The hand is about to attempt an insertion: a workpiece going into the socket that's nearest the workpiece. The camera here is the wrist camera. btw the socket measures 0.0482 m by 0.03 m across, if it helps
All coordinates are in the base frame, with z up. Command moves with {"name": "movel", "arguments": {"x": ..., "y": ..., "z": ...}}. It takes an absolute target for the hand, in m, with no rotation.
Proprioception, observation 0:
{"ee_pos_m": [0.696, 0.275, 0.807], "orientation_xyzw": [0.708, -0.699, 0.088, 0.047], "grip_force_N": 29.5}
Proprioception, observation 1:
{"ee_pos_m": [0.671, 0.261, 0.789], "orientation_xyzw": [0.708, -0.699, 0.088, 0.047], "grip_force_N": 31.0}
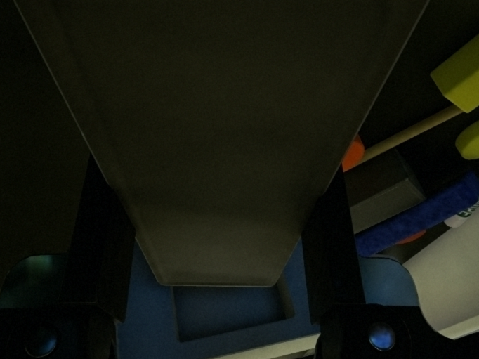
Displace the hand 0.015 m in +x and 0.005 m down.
{"name": "movel", "arguments": {"x": 0.686, "y": 0.261, "z": 0.784}}
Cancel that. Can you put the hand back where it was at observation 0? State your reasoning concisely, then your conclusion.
Now at [0.671, 0.261, 0.789]
Move by [0.025, 0.014, 0.018]
x: 0.671 + 0.025 = 0.696
y: 0.261 + 0.014 = 0.275
z: 0.789 + 0.018 = 0.807
Answer: {"name": "movel", "arguments": {"x": 0.696, "y": 0.275, "z": 0.807}}
